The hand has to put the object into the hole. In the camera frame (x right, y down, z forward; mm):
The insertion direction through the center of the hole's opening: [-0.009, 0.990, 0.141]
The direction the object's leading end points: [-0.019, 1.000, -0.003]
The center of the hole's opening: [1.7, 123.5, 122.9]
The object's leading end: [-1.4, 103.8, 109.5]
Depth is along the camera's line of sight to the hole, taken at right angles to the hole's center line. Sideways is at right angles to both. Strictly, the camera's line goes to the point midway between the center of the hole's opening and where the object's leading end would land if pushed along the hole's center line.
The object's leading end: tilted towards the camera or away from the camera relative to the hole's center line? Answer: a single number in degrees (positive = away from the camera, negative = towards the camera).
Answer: -8

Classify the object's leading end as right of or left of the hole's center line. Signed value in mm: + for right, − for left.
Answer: -3.1

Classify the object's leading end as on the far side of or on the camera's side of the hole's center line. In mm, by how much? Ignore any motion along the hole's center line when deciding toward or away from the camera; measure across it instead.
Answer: 10.6 mm to the camera's side
